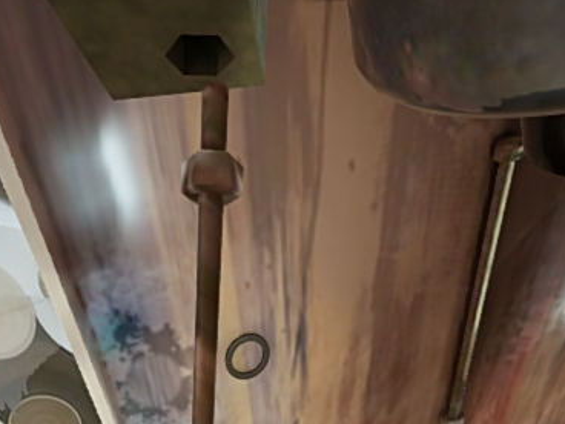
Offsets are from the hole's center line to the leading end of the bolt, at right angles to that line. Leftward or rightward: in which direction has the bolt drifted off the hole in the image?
Rightward
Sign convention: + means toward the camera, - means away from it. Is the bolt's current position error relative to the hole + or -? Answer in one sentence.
The error is +.
